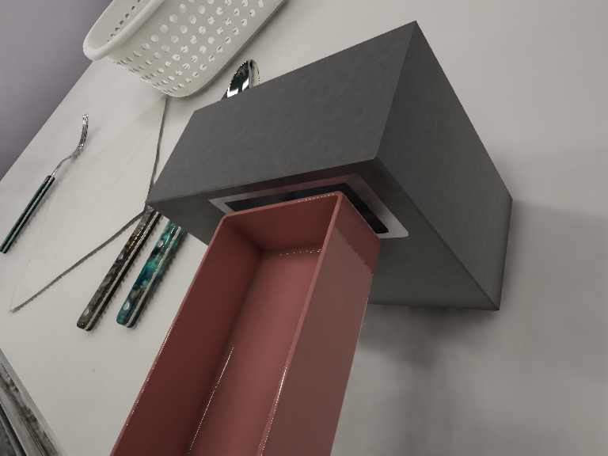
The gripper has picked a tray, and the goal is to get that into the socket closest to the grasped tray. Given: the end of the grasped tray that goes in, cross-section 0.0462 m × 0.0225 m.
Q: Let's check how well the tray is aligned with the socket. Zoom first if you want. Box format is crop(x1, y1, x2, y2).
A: crop(130, 86, 500, 456)
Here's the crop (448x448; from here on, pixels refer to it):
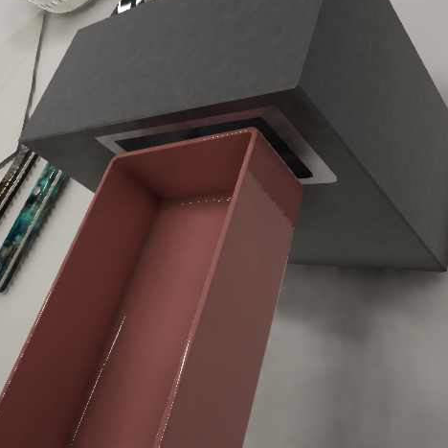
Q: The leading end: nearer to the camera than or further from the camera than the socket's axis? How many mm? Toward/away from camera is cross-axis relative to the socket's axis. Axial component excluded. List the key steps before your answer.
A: Leading end at (205, 168), socket at (208, 158)
Gap along the axis ≈ 2.8 mm
Pushed straight in, it lands at (208, 158)
Its miss has a component of 0.4 px further from the camera
Scale that way ≈ 1.8 px/mm
Offset = 0.4 / 1.8 = 0.2 mm
Answer: further, 0.2 mm
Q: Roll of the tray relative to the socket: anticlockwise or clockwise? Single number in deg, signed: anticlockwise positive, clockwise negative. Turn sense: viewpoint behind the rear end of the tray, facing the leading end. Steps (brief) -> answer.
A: Across its leading end, its midline runs from (178, 140) to (229, 193)
Matched to the socket, that would run from (177, 140) to (230, 193)
So it's rolled about 1° clockwise
Answer: -1
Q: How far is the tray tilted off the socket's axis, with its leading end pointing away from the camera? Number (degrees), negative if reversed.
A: 5
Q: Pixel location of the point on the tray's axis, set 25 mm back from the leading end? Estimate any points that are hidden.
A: (172, 259)
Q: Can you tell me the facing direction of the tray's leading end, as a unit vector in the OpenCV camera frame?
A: [0.29, -0.81, 0.51]
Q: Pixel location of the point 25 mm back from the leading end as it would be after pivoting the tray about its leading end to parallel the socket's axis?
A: (172, 262)
